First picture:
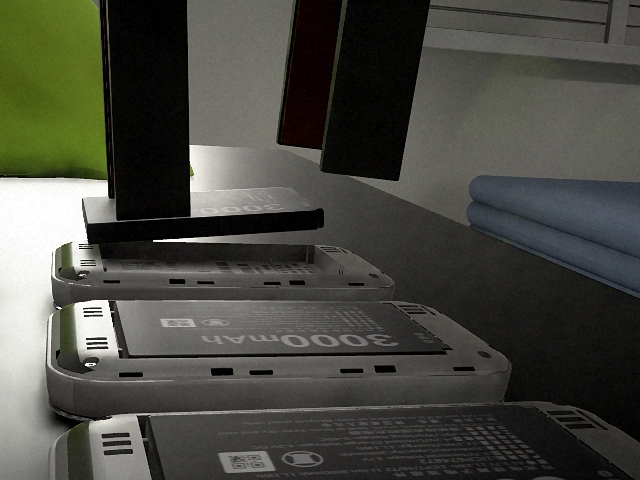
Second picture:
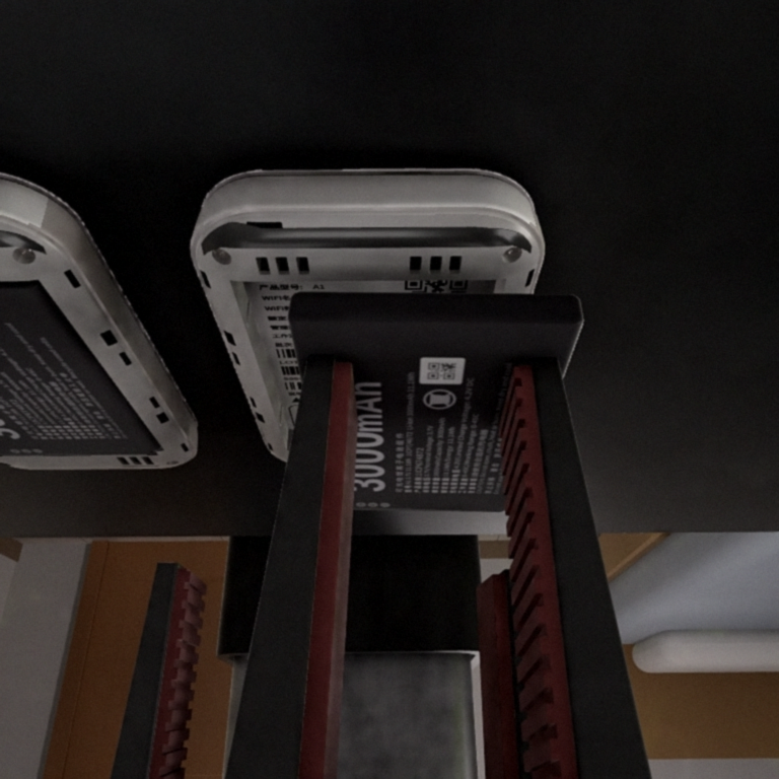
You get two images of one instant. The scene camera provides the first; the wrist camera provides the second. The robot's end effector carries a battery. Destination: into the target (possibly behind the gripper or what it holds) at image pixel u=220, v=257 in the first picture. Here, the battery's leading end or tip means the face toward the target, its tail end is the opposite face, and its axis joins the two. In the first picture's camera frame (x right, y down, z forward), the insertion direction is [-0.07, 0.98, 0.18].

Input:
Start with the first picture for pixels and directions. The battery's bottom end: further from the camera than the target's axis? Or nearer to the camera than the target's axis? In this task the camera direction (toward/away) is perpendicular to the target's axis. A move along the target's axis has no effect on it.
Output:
Further
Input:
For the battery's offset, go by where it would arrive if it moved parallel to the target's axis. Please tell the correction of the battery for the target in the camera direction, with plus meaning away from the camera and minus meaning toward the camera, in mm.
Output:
-10.6 mm
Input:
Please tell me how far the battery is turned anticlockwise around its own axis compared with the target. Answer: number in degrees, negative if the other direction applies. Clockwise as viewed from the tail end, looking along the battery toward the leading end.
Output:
0.6
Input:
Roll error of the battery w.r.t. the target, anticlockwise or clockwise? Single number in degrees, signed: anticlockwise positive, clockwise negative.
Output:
0.6
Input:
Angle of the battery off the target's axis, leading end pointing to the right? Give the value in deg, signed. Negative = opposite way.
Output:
4.7
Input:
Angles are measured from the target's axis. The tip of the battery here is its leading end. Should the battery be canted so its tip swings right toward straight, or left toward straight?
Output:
Left
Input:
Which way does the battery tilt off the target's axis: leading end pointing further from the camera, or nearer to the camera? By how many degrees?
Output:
Further, 2.5 degrees
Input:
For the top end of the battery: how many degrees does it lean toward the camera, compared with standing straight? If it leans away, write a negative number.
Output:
+2.5°
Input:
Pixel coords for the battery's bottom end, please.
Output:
x=199, y=222
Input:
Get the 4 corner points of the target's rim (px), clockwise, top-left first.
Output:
x=96, y=240, x=314, y=245, x=354, y=276, x=102, y=272
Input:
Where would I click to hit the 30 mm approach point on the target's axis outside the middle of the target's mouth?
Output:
x=225, y=168
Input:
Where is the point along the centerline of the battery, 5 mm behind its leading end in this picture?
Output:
x=199, y=208
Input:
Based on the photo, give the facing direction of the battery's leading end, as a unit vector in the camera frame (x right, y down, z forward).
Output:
[0.00, 0.97, 0.23]
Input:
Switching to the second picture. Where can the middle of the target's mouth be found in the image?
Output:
x=372, y=384
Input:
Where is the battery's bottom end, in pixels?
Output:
x=426, y=411
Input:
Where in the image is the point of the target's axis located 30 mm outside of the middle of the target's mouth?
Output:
x=372, y=510
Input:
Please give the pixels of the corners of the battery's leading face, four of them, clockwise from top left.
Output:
x=289, y=289, x=580, y=292, x=514, y=489, x=328, y=486
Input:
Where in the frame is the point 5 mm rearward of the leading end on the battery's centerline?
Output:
x=426, y=431
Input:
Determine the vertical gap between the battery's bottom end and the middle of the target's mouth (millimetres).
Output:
9.7 mm
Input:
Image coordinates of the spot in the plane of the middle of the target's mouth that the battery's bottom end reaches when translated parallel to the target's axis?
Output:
x=424, y=372
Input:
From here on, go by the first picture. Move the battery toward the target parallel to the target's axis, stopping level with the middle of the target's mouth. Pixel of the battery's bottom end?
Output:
x=198, y=250
